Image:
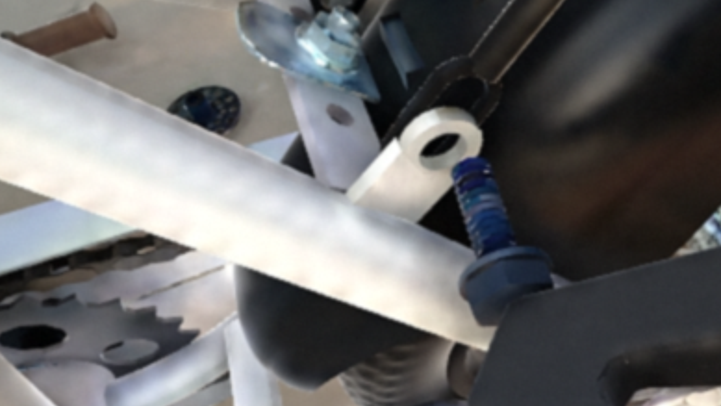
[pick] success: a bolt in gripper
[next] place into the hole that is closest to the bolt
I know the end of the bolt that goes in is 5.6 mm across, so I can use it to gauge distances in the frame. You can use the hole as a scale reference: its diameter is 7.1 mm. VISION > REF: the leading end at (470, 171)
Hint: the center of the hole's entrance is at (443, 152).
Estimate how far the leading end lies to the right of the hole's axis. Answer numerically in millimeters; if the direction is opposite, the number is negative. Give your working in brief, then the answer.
Leading end at (470, 171), hole at (443, 152)
Gap along the axis ≈ 5.2 mm
Pushed straight in, it lands at (457, 145)
Its miss has a component of 15.0 px to the right
Scale that way ≈ 6.97 px/mm
Offset = 15.0 / 6.97 = 2.2 mm
=> +2.2
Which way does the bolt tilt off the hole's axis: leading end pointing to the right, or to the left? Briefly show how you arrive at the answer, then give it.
Leading end at (470, 171)
20 mm back along its center line: (510, 294)
If it were straight, that would be at (532, 287)
The difference has a component of 22.3 px to the left
At about 8.26 px/mm, that's 22.3 / 8.26 = 2.7 mm
Its tail end leans asin(2.7 / 20) = 8° that way, so its leading end points to the right
=> Right
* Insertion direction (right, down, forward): [-0.36, -0.79, 0.50]
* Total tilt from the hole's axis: 8°
